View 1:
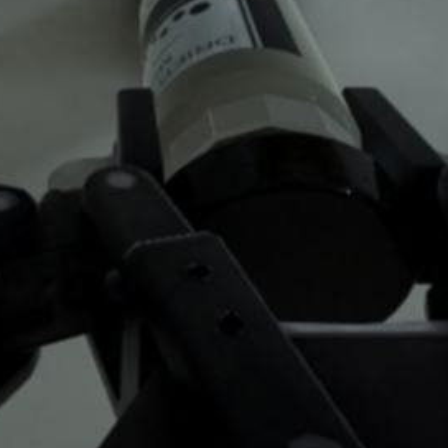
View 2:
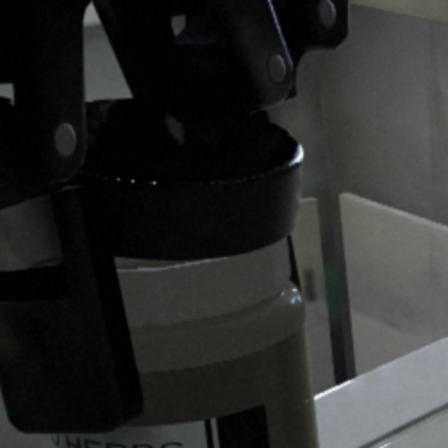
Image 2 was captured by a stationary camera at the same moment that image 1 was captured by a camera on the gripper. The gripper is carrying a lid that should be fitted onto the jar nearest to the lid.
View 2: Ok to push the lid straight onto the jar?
Not yet. Swing the lid's rear end 9° to the left and 6° further from the camera, pivoting on its leading end. Then push it straight on.
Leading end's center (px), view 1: x=271, y=224
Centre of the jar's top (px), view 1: x=268, y=210
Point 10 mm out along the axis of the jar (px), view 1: x=278, y=248
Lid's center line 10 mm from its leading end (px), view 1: x=282, y=272
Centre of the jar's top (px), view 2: x=162, y=236
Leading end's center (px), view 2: x=156, y=210
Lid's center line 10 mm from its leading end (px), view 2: x=159, y=149
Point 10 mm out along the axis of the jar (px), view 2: x=154, y=174
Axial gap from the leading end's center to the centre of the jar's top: 4.2 mm
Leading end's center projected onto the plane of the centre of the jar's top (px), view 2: x=159, y=236
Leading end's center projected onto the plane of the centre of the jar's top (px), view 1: x=267, y=209
